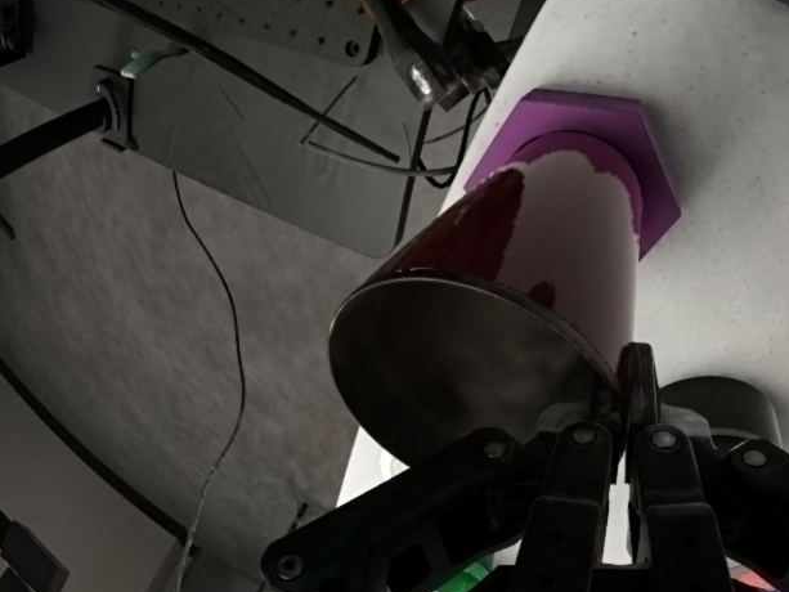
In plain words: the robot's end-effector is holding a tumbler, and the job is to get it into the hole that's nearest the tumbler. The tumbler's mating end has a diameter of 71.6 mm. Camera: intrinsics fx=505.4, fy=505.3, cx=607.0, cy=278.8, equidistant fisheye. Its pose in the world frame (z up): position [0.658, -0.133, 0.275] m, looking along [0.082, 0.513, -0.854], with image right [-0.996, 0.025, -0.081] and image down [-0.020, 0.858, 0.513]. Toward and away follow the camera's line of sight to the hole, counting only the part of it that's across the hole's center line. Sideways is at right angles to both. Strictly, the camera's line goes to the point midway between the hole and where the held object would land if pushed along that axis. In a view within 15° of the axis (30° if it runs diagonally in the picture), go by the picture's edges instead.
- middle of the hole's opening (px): (569, 200)
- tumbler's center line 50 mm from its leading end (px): (546, 247)
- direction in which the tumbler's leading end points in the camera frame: [0.15, -0.54, 0.83]
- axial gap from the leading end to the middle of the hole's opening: 4.1 mm
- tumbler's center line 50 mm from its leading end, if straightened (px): (554, 244)
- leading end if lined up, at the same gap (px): (568, 203)
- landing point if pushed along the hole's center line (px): (573, 195)
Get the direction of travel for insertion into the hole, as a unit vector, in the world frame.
[0.00, 0.00, -1.00]
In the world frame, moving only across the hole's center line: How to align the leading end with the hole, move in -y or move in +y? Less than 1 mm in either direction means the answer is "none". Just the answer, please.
+y
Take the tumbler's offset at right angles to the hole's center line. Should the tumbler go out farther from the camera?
Yes
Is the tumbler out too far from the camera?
No
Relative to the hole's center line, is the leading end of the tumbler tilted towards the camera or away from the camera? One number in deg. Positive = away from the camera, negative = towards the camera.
-3
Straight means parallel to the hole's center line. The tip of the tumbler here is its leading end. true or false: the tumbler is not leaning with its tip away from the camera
true
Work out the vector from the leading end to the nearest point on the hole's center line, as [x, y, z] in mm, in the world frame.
[1.9, 2.8, 0.0]
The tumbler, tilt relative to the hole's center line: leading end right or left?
right
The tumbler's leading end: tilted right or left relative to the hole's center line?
right
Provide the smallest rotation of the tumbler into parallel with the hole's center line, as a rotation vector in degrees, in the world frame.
[2, -4, 0]
